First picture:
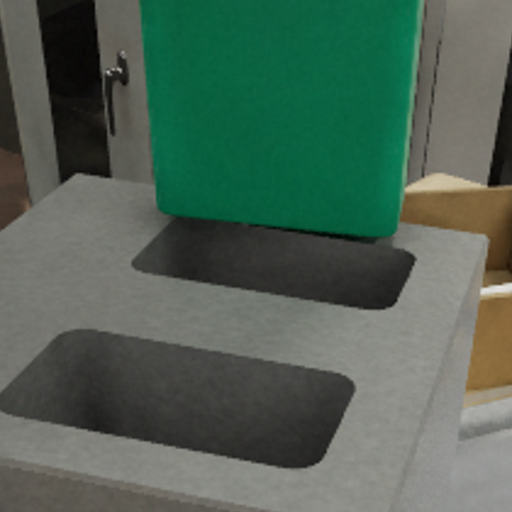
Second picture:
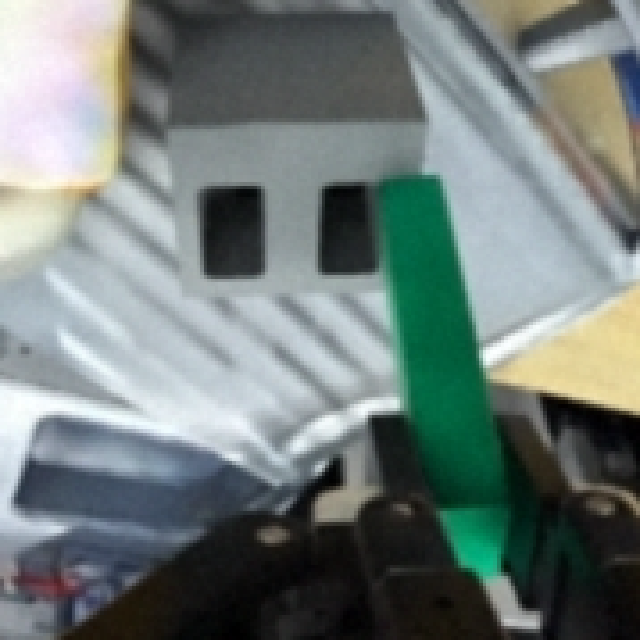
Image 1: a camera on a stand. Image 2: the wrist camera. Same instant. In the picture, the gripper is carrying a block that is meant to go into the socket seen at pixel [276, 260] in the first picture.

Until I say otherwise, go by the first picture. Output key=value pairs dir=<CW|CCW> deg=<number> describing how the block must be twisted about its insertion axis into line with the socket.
dir=CW deg=7
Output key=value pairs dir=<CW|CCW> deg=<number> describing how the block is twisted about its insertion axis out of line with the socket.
dir=CCW deg=7
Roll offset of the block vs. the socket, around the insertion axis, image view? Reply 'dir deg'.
ccw 7
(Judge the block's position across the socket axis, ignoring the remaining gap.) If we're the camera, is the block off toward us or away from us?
away from us
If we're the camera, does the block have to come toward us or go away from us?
toward us
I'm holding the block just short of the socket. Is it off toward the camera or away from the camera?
It's off away from the camera.
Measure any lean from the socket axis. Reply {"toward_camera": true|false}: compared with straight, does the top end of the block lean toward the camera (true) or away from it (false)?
{"toward_camera": true}
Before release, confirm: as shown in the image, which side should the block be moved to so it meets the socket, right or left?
Left
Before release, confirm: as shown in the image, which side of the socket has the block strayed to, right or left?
Right
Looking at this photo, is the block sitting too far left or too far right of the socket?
It's sitting too far right.
